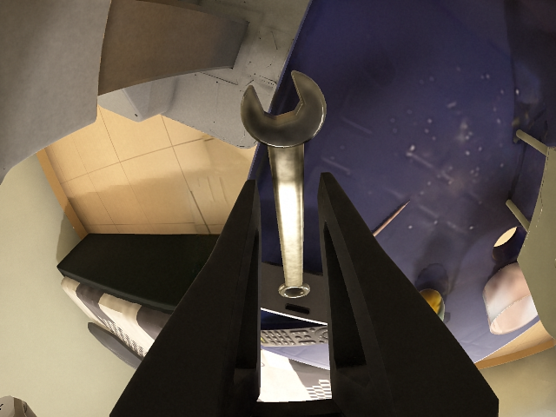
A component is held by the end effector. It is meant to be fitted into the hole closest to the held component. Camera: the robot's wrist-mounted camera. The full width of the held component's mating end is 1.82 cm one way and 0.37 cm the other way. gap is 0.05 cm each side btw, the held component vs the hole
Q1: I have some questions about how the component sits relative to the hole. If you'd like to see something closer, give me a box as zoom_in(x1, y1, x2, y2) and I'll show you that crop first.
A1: zoom_in(230, 230, 340, 340)
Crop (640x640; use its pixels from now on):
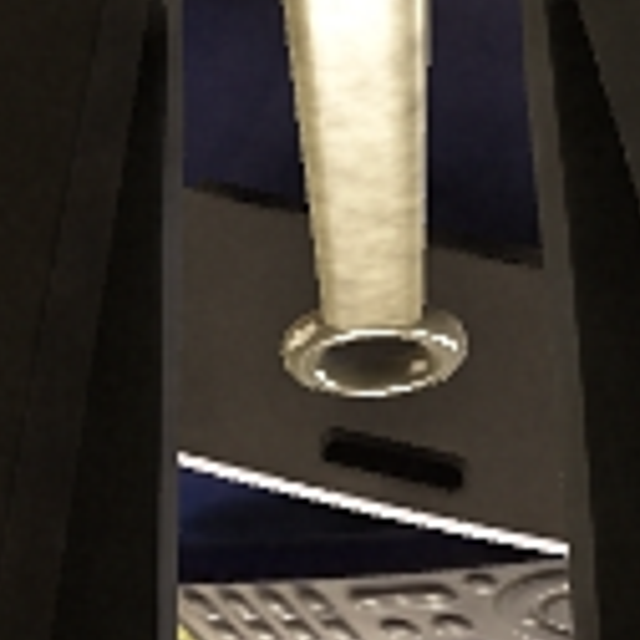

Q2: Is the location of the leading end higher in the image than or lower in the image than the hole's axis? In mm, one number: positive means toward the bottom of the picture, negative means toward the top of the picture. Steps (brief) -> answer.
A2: Leading end at [376, 384], hole at [393, 458]
Gap along the axis ≈ 30.2 mm
Pushed straight in, it lands at [376, 421]
Its miss has a component of 37.9 px toward the top of the picture
Scale that way ≈ 7.83 px/mm
Offset = 37.9 / 7.83 = 4.8 mm
So: -4.8

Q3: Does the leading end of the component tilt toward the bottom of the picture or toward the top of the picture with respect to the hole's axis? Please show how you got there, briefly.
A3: Leading end at [376, 384]
50 mm back along its center line: [362, 119]
If it were straight, that would be at [375, 276]
The difference has a component of 163.3 px toward the top of the picture
At about 13.1 px/mm, that's 163.3 / 13.1 = 12.5 mm
Its tail end leans asin(12.5 / 50) = 14° that way, so its leading end points toward the bottom of the picture
So: Down

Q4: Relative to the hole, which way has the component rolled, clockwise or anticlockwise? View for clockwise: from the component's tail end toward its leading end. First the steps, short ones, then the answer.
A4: Across its leading end, its midline runs from [328, 387] to [424, 381]
Matched to the hole, that would run from [330, 374] to [422, 394]
So it's rolled about 17° anticlockwise
So: Anticlockwise

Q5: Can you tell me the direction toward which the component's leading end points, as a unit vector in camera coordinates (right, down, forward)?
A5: [0.08, 0.69, 0.72]
